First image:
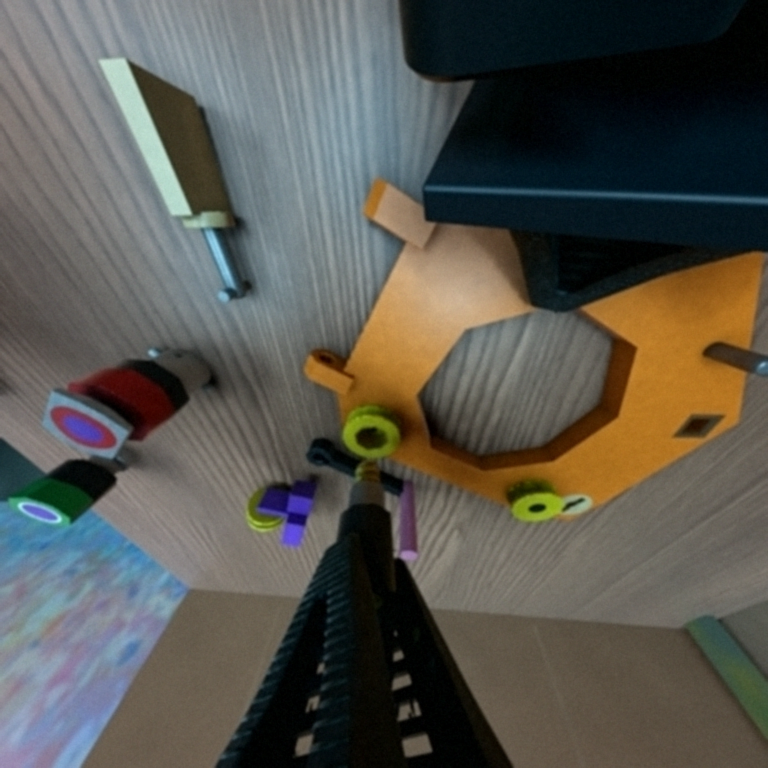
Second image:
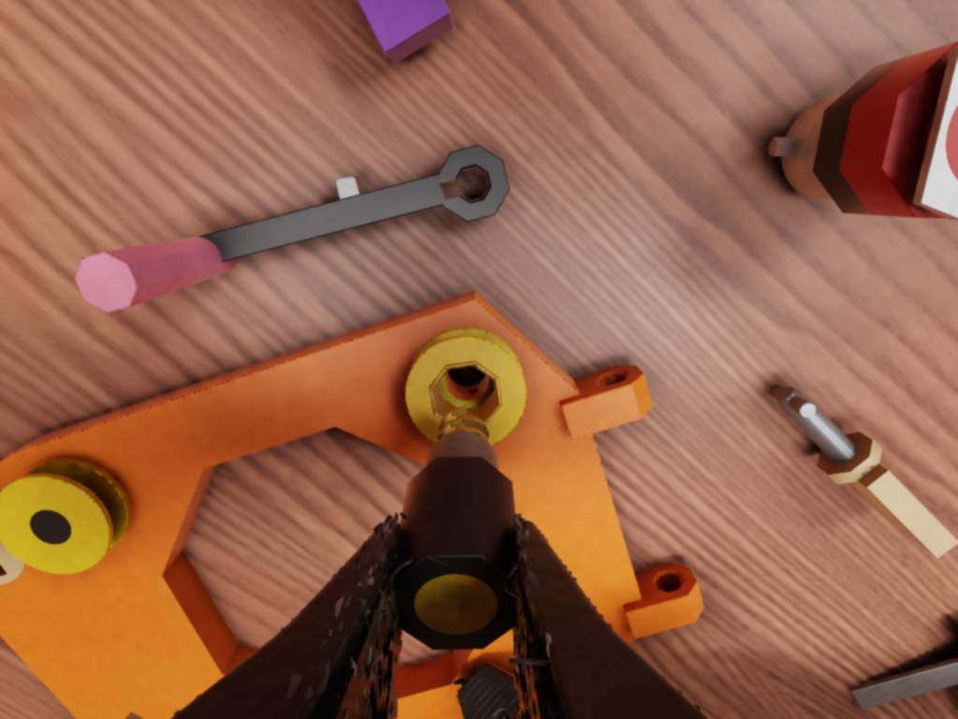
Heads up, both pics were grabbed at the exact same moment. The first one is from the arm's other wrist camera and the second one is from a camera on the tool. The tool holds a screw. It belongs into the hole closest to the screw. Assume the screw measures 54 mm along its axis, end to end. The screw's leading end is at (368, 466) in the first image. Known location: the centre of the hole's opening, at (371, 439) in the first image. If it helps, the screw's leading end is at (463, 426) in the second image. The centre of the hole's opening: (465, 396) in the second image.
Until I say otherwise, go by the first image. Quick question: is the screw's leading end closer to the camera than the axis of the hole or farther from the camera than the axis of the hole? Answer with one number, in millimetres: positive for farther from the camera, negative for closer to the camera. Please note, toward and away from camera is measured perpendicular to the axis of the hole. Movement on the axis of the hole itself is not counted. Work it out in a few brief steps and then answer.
The first image: leading end at (368, 466), hole at (371, 439)
The second image: leading end at (463, 426), hole at (465, 396)
Let g be the gap along the axis, d the offset away from the first image's camera, and s the offset to the right in the first image
s ≈ 0.4 mm
In the first image it looks 13.8 mm out along the axis: 0.72 g + 0.69 d = 13.8
In the second image it looks 7.2 mm out along the axis: 0.36 g - 0.71 d + 0.61 s = 7.2
Solving: g = 19.2 mm, d = -0.1 mm
So: -0.1

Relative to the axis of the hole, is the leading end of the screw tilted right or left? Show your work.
Leading end at (368, 466)
30 mm back along its center line: (365, 524)
If it were straight, that would be at (359, 527)
The difference has a component of 6.2 px right
At about 2.47 px/mm, that's 6.2 / 2.47 = 2.5 mm
Its back end leans asin(2.5 / 30) = 5° that way, so its leading end points left
So: Left

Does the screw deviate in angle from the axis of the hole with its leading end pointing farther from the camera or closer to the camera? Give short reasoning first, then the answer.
If it were straight, the screw would be seen about 52° from end-on
It's seen about 47° from end-on
Its back end leans 52 - 47 = 5° closer to the camera, so its leading end points farther from the camera
So: Farther
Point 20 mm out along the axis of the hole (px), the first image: (367, 467)
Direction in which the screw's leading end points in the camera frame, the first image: [-0.03, -0.46, 0.89]
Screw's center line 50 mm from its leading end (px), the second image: (456, 587)
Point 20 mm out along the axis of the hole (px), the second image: (464, 426)
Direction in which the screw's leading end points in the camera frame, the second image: [0.00, -0.41, 0.91]
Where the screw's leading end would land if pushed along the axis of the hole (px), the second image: (464, 397)
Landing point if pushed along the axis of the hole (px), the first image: (371, 439)
